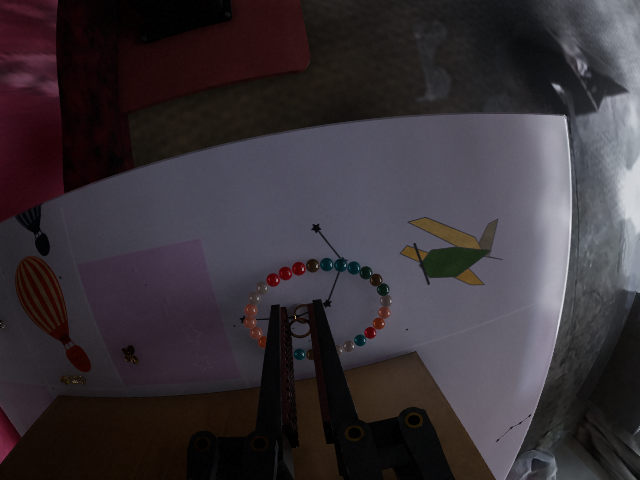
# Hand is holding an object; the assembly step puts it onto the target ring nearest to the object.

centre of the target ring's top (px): (304,315)
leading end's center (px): (299,327)
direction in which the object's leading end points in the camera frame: [-0.09, -0.27, 0.96]
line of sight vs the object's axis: 32°
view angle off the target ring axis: 26°
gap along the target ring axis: 16.0 mm
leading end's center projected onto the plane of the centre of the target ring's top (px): (298,314)
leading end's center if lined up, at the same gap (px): (306,327)
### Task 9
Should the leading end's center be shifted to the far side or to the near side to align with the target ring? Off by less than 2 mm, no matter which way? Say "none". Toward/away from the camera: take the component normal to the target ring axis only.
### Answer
none
